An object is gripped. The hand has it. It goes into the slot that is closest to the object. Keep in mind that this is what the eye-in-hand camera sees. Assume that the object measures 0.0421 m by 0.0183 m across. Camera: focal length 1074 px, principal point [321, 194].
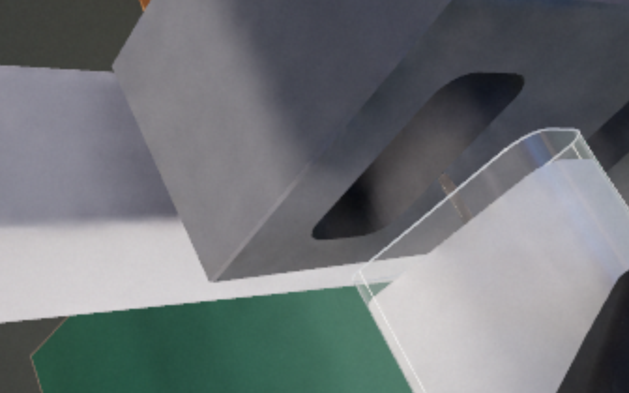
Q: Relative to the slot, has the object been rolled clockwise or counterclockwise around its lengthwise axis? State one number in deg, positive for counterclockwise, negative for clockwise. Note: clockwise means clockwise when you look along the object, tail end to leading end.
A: -6.7
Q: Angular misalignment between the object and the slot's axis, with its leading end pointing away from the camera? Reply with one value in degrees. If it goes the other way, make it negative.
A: -4.4
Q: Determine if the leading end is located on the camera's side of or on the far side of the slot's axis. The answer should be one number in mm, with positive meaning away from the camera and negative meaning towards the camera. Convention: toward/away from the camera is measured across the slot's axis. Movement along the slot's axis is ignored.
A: -1.3
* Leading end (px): [442, 176]
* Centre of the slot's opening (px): [414, 162]
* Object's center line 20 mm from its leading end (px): [506, 285]
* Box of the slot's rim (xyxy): [311, 72, 524, 240]
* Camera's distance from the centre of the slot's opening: 17.2 cm
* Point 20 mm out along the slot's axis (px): [474, 266]
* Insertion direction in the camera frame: [-0.42, -0.81, 0.41]
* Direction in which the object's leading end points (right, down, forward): [-0.45, -0.83, 0.34]
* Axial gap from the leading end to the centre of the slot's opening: 5.0 mm
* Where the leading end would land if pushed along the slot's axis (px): [427, 150]
